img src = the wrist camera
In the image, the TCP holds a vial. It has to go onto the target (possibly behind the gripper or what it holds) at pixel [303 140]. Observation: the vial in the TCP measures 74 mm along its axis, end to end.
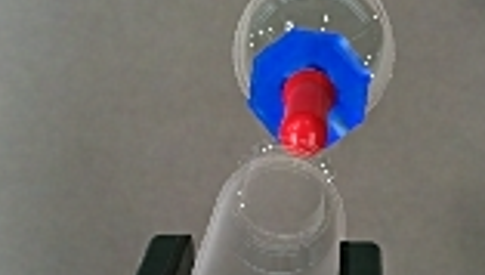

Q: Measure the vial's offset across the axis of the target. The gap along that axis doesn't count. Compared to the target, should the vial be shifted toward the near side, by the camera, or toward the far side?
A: Toward the near side, 2 mm.
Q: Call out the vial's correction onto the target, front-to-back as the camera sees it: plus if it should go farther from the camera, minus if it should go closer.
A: -2 mm
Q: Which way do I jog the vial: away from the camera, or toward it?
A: toward
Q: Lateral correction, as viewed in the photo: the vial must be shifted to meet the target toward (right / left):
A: Right
